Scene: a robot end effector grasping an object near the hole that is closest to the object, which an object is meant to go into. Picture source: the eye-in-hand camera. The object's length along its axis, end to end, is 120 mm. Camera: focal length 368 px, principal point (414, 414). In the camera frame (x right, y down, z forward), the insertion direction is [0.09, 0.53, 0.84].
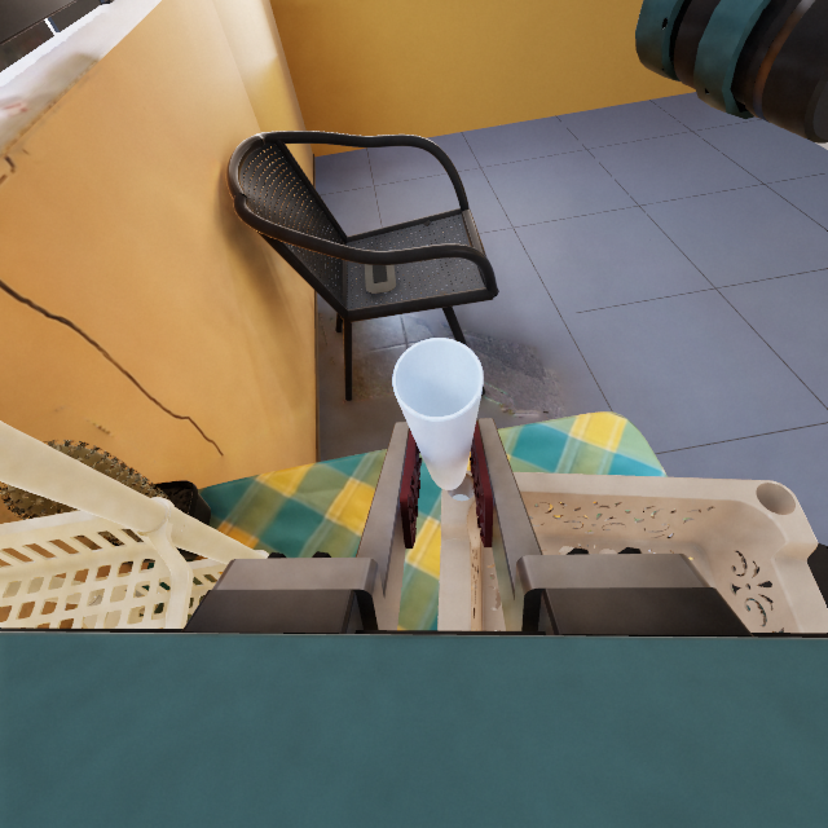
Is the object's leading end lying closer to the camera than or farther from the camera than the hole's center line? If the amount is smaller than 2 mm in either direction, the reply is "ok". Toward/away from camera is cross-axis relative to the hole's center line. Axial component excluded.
ok
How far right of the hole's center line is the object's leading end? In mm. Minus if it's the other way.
-6.7
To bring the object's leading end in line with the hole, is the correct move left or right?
right
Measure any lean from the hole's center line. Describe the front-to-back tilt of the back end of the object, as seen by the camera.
Leaning toward the camera
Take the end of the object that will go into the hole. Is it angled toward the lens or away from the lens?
Away from the lens
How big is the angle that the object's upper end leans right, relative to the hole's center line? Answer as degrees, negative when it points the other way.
-0.2
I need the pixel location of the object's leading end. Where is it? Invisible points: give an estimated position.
(448, 475)
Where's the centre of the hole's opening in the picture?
(461, 486)
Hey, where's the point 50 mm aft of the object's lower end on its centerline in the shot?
(446, 453)
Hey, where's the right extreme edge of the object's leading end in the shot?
(463, 475)
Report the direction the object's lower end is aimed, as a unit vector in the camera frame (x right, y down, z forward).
[0.11, 0.32, 0.94]
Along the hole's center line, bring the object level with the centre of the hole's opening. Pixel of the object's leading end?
(448, 486)
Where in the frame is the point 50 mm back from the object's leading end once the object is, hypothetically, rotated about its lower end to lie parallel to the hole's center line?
(447, 424)
